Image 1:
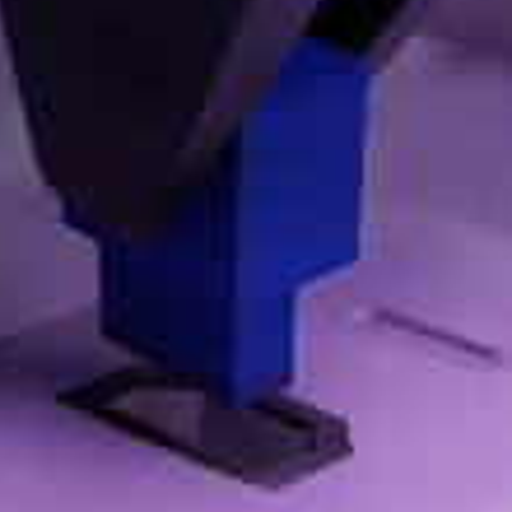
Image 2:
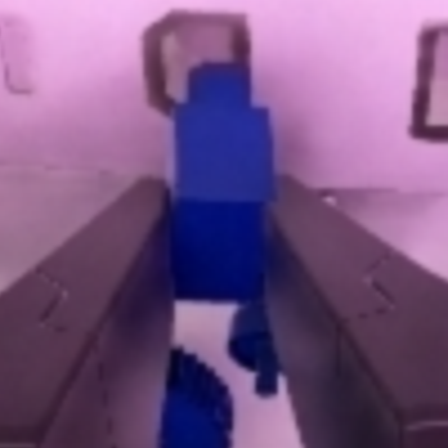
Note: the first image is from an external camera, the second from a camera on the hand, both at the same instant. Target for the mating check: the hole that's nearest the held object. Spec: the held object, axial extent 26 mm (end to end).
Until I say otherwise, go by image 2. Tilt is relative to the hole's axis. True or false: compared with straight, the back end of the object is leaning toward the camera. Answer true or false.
true

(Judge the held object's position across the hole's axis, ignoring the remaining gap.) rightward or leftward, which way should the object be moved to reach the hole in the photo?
leftward

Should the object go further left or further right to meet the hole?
left

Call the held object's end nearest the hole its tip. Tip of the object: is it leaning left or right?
Left.

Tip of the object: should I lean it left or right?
Right.
